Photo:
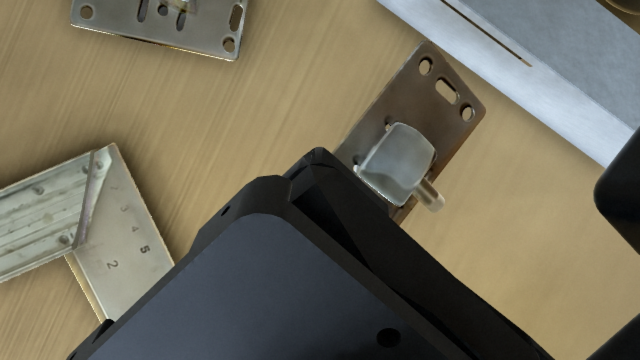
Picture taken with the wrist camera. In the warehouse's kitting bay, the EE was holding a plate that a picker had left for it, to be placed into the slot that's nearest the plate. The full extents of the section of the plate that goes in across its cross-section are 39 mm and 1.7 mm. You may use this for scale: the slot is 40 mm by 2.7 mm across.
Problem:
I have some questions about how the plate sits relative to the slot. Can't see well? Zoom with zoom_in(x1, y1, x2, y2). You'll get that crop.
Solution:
zoom_in(300, 0, 560, 260)
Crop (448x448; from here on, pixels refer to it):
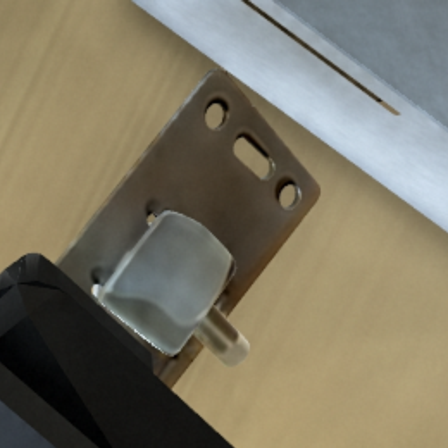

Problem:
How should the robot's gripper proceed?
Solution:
Swing the plate's back end 3.1 degrees to the right and 7.4 degrees away from the viewer, pivoting on its leading end. Twist it 20.9 degrees anticlockwise, as seen from its back end. Shift the plate 0.4 cm to the left and 0.2 cm away from the viewer. Then push it straight in.

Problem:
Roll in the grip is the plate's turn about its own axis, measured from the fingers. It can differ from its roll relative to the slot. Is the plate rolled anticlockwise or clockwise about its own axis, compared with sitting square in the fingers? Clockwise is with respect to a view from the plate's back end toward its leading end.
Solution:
clockwise

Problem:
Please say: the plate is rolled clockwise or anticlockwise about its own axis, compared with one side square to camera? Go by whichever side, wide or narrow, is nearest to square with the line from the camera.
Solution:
clockwise
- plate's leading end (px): (272, 127)
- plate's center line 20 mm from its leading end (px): (212, 204)
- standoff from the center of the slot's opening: 1.8 cm
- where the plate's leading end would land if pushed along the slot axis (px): (324, 53)
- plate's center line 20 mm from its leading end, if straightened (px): (215, 209)
